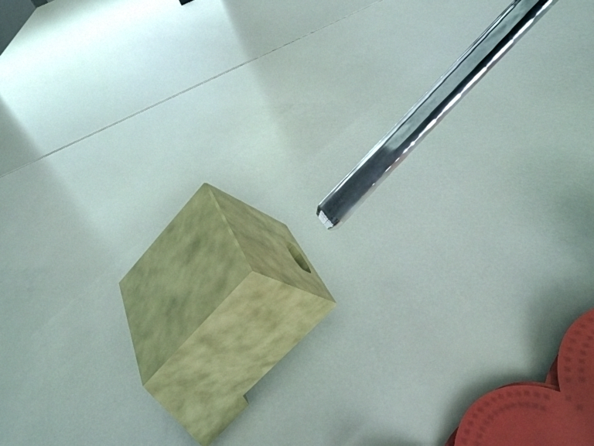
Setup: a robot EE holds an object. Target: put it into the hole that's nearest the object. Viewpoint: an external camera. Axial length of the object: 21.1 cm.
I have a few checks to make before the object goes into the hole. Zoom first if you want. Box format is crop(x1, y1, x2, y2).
crop(220, 120, 420, 320)
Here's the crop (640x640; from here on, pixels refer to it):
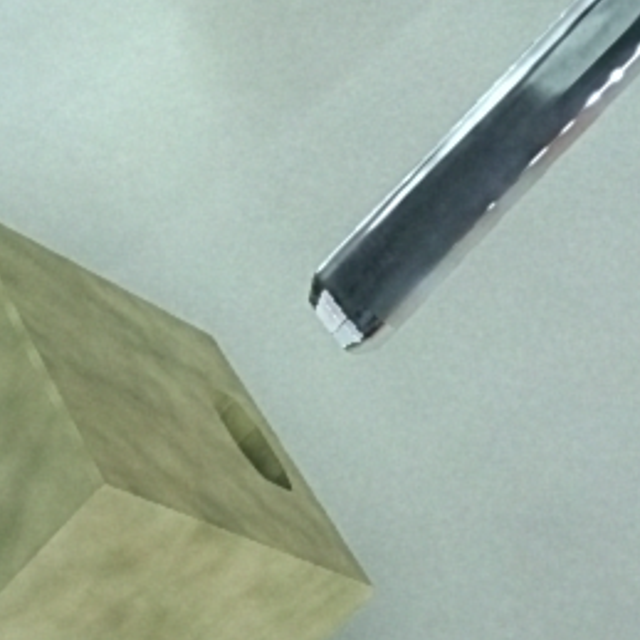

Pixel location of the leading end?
(330, 326)

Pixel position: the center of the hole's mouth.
(248, 436)

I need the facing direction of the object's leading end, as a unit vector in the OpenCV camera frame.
[-0.67, 0.70, 0.25]

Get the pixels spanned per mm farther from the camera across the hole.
3.0

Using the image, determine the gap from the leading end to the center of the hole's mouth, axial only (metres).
0.0138 m

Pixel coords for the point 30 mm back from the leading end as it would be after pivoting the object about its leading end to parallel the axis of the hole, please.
(557, 91)

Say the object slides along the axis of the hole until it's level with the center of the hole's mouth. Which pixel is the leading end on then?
(234, 426)

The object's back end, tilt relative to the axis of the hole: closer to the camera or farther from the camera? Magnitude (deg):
closer, 1°

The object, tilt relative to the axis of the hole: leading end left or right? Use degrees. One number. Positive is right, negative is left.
0

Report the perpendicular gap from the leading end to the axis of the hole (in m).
0.0018 m
